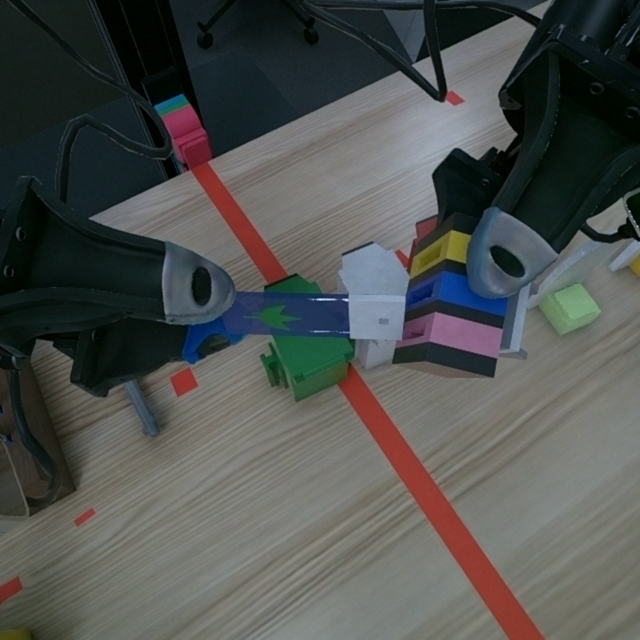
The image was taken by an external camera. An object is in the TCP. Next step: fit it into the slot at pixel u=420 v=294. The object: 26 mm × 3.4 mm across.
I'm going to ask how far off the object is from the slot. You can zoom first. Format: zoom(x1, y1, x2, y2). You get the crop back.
zoom(180, 100, 530, 450)
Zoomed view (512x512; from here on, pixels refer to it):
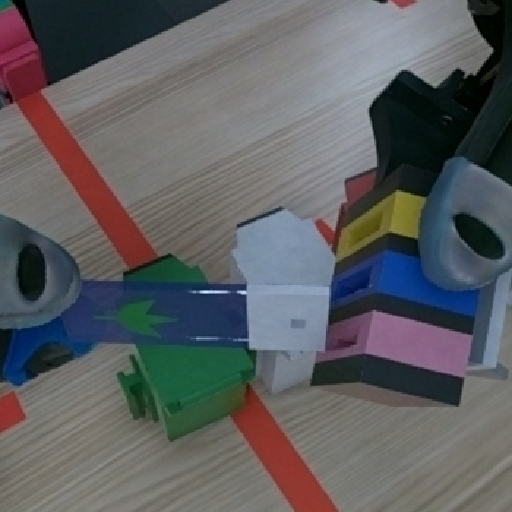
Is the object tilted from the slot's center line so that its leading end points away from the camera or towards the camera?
Towards
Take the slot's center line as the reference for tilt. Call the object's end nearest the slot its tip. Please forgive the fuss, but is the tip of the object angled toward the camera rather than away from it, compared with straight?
Yes
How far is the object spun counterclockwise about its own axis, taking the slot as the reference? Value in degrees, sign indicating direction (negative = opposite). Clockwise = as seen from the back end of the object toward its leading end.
29
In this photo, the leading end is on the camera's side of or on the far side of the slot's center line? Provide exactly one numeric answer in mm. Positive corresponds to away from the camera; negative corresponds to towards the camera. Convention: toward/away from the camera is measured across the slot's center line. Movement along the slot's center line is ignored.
-5
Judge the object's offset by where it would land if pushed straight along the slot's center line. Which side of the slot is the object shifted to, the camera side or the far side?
The camera side, 5 mm.
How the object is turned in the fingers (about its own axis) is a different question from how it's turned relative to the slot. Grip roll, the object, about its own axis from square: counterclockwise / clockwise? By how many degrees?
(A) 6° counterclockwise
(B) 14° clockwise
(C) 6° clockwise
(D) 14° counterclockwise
D
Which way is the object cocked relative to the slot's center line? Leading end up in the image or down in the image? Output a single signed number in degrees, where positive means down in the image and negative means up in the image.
-13
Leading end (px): (328, 320)
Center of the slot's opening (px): (352, 284)
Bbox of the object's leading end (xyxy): [325, 285, 331, 352]
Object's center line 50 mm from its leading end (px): (149, 314)
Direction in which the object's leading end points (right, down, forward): [0.99, 0.03, -0.12]
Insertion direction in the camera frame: [0.96, 0.24, 0.12]
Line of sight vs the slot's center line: 73°
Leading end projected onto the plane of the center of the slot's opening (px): (347, 324)
